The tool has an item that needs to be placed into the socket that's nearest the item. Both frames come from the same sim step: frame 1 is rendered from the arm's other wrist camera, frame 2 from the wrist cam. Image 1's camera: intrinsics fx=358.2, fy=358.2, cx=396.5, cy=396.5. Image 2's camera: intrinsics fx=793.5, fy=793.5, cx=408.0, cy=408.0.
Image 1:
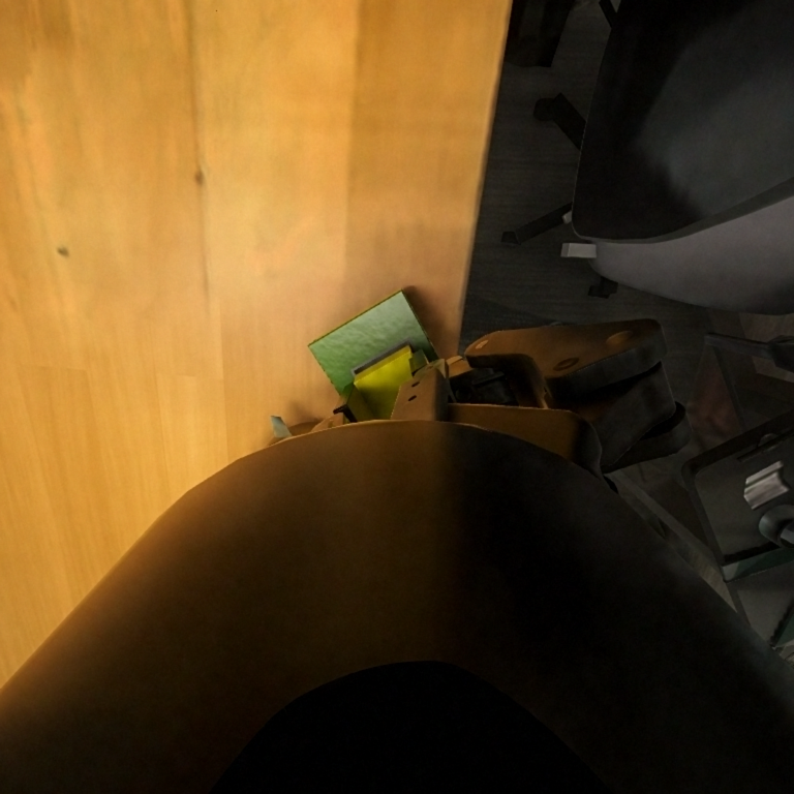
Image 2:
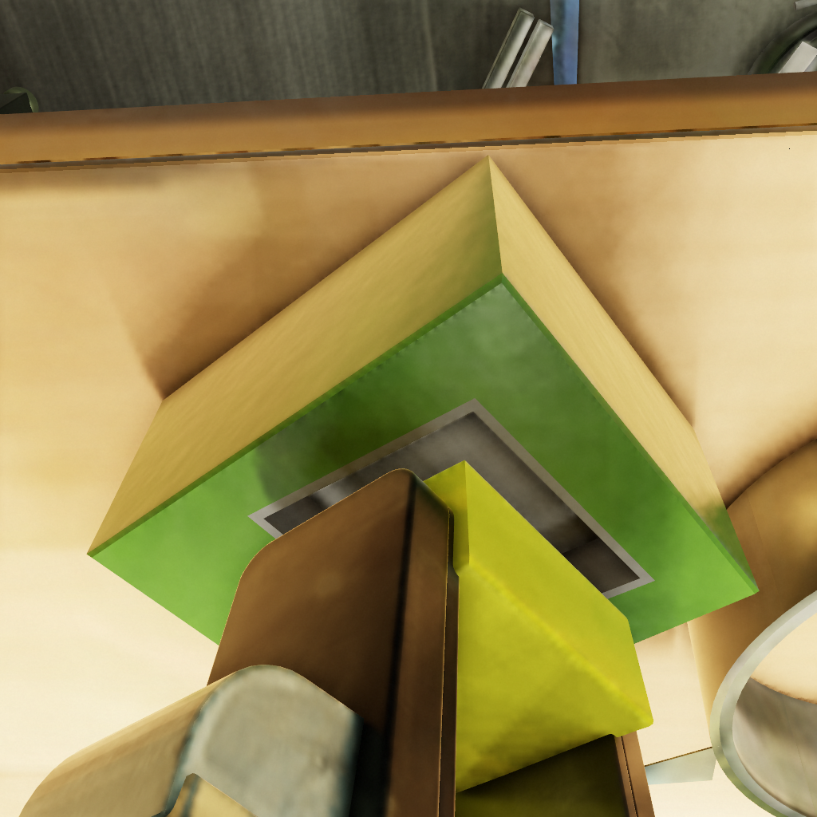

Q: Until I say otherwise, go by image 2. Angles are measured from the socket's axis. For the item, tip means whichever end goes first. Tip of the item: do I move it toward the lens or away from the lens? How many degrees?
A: Toward the lens, 2°

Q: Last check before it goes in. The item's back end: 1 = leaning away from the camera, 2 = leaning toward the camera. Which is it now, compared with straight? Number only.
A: 2

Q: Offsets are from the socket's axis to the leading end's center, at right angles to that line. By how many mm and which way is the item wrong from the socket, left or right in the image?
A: 0.6 mm left

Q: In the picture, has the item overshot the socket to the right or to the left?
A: It has overshot to the left.

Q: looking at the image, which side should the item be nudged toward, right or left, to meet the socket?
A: right
